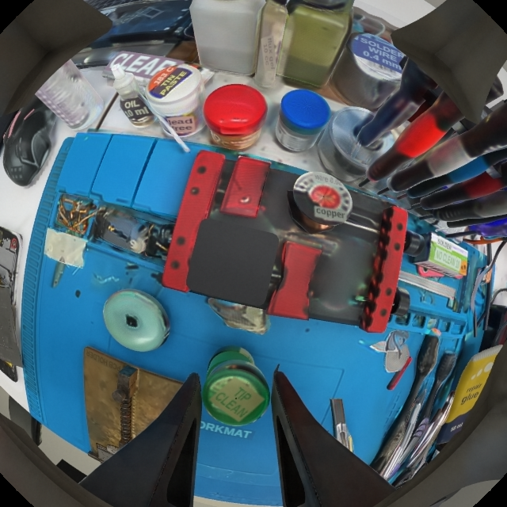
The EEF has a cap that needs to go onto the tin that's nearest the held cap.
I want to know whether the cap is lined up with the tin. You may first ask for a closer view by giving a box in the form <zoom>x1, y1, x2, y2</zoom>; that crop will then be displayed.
<zoom>170, 330, 290, 450</zoom>
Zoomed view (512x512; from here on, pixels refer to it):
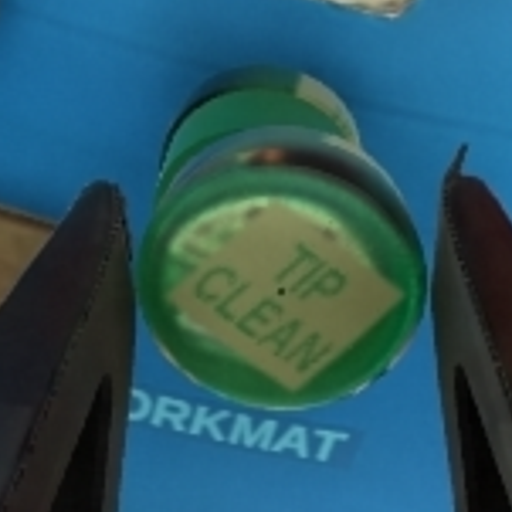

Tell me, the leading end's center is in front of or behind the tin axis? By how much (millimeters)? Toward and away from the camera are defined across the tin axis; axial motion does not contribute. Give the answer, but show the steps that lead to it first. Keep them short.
Leading end at (284, 246), tin at (256, 220)
Gap along the axis ≈ 10.1 mm
Pushed straight on, it lands at (285, 207)
Its miss has a component of 15.0 px toward the viewer
Scale that way ≈ 6.71 px/mm
Offset = 15.0 / 6.71 = 2.2 mm
Answer: 2.2 mm in front

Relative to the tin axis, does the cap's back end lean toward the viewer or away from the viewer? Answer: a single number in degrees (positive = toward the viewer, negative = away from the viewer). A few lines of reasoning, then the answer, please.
If it were straight, the cap would be seen about 30° from end-on
It's seen about 16° from end-on
Its back end leans 30 - 16 = 14° toward the viewer, so its leading end points away from the viewer
Answer: 14

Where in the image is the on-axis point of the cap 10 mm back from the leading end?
(282, 271)

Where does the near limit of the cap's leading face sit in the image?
(294, 125)

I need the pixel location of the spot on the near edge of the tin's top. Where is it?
(263, 128)

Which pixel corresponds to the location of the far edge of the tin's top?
(250, 303)

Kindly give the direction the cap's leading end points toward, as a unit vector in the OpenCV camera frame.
[-0.05, 0.30, 0.95]

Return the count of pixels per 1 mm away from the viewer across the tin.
6.7

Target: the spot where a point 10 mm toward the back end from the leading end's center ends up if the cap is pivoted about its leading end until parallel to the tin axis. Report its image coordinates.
(282, 290)

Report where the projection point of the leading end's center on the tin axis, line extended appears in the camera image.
(252, 259)

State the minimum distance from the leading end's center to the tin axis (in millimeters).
4.2
